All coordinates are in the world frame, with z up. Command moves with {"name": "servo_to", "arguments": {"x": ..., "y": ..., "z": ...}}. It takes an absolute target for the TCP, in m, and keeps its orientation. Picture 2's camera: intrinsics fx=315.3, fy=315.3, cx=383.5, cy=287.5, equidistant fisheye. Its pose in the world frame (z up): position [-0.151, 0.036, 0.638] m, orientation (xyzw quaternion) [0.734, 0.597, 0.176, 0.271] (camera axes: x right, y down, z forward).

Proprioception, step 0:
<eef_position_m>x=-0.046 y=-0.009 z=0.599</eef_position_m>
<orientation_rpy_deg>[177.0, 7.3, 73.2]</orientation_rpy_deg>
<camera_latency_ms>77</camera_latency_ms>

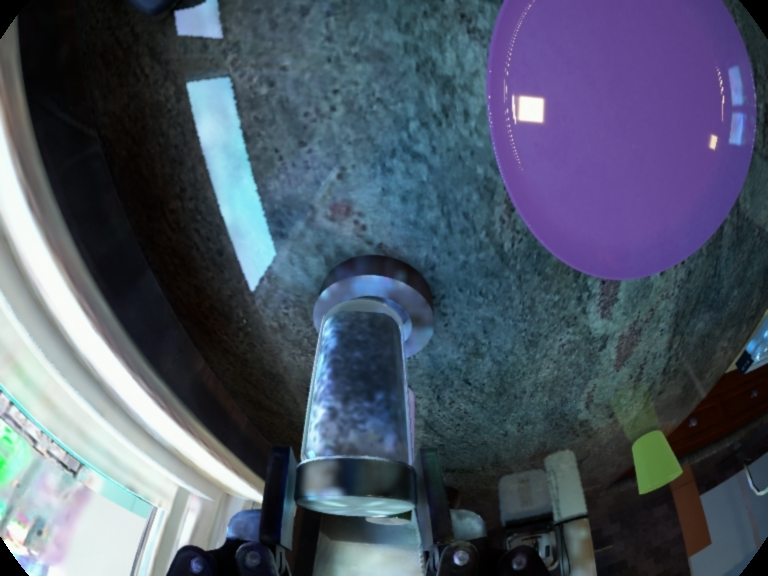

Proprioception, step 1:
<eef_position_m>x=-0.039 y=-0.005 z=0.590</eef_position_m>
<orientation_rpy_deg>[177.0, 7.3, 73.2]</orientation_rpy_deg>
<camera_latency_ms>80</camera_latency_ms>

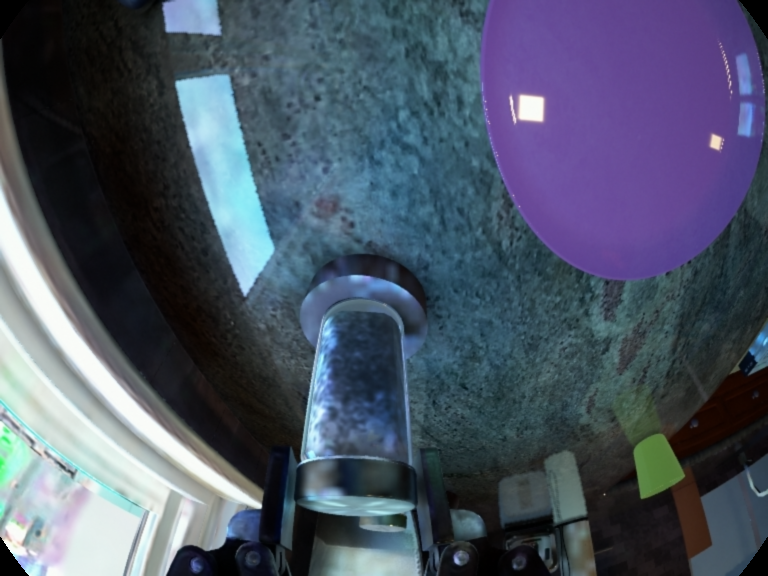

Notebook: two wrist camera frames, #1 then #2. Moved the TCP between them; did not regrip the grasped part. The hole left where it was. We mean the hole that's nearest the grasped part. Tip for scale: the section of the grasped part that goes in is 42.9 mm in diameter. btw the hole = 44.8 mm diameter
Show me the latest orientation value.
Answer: [177.0, 7.3, 73.2]

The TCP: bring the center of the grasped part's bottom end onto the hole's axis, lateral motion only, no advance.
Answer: {"name": "servo_to", "arguments": {"x": -0.033, "y": -0.007, "z": 0.590}}

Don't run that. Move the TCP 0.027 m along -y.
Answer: {"name": "servo_to", "arguments": {"x": -0.039, "y": -0.032, "z": 0.590}}

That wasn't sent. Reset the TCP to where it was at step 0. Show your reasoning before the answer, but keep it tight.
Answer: Now at x=-0.039 y=-0.005 z=0.590
Move by x=-0.007 y=-0.004 z=0.009
x: -0.039 - 0.007 = -0.046
y: -0.005 - 0.004 = -0.009
z: 0.590 + 0.009 = 0.599
Answer: {"name": "servo_to", "arguments": {"x": -0.046, "y": -0.009, "z": 0.599}}
